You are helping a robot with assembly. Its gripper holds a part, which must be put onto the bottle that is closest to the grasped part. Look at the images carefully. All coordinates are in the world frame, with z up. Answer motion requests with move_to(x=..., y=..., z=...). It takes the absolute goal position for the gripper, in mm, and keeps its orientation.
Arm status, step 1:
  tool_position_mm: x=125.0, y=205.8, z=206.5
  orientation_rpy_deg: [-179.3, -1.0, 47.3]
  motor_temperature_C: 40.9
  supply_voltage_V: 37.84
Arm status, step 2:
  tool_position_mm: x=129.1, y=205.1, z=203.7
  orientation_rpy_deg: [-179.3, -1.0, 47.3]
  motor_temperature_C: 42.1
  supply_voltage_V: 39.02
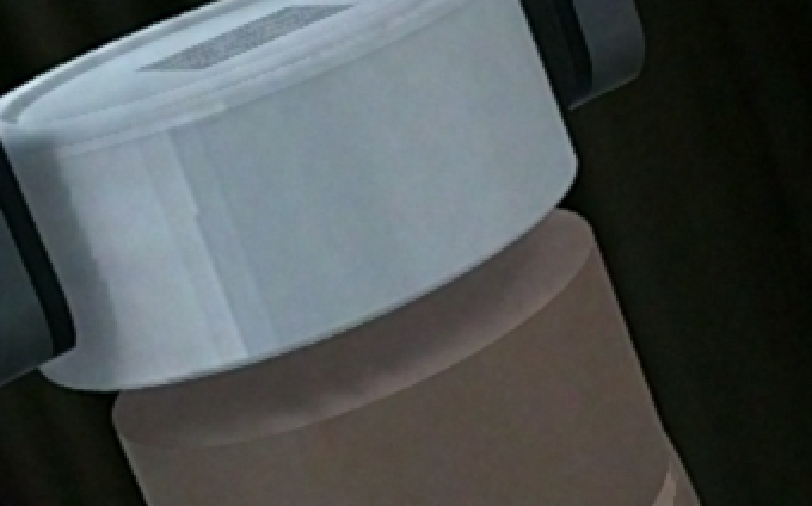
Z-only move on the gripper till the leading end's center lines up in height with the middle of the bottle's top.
move_to(x=129.1, y=205.1, z=199.1)

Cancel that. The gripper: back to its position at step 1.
move_to(x=125.0, y=205.8, z=206.5)
